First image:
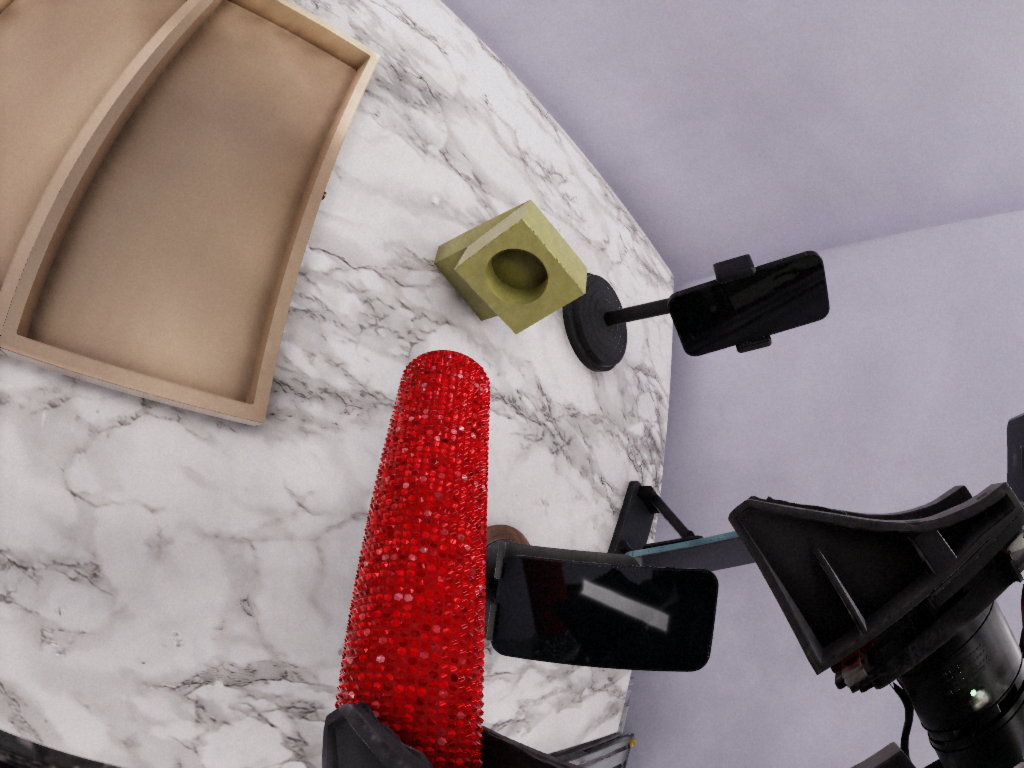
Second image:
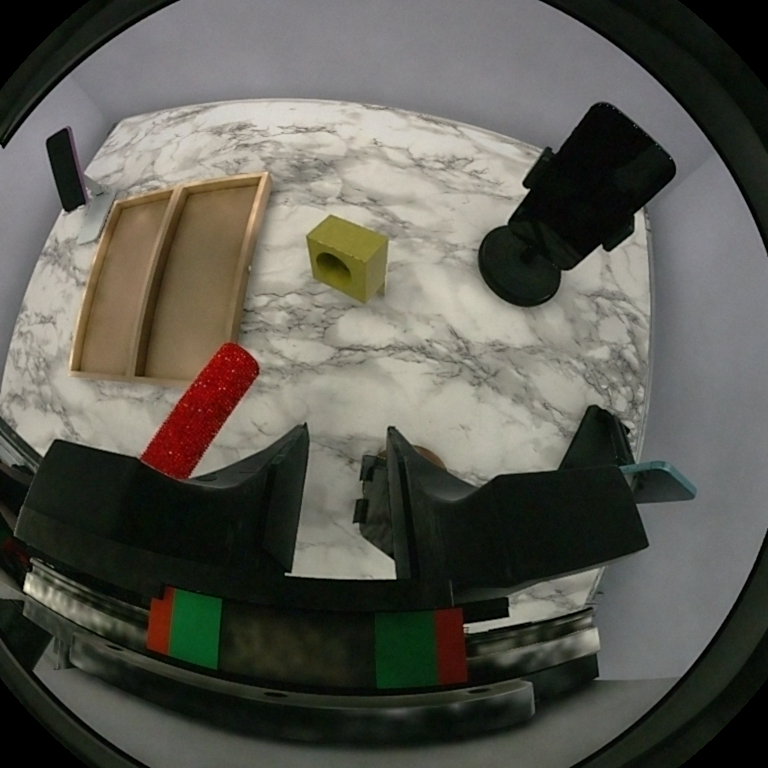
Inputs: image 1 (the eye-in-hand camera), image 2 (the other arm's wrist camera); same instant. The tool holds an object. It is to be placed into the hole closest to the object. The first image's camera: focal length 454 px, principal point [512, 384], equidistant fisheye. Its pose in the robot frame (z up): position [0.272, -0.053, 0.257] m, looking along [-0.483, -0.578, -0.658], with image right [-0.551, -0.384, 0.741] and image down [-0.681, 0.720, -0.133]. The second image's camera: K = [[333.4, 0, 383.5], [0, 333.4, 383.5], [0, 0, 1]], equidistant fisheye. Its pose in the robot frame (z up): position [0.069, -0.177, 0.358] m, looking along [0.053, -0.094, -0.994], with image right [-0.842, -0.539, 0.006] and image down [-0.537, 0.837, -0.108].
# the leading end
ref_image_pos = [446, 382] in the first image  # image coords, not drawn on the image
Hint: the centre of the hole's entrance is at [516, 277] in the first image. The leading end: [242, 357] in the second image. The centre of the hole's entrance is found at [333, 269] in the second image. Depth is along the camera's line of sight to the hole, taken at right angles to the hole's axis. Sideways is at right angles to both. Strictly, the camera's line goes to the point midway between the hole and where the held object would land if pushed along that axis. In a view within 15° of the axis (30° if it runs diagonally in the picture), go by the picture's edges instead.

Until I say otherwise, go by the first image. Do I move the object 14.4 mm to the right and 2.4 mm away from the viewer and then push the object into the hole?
Not yet. Tilt the object's back end 10° to the left and 4° away from the viewer, pivoting on its leading end. Then make that move, and push it straight in.

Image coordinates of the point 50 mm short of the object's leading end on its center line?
[433, 472]

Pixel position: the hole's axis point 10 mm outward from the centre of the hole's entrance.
[513, 285]

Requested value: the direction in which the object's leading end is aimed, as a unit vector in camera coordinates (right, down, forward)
[-0.01, -0.66, 0.75]

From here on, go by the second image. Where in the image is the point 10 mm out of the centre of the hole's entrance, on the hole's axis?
[327, 276]

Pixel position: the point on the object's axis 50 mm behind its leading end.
[206, 405]

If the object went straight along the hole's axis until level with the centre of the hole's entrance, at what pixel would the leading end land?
[322, 267]

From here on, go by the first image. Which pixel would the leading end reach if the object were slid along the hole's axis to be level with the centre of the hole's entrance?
[496, 266]

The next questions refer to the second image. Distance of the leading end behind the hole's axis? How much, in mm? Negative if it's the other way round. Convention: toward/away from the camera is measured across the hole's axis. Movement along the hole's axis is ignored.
11.6

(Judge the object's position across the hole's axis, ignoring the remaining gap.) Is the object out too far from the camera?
Yes
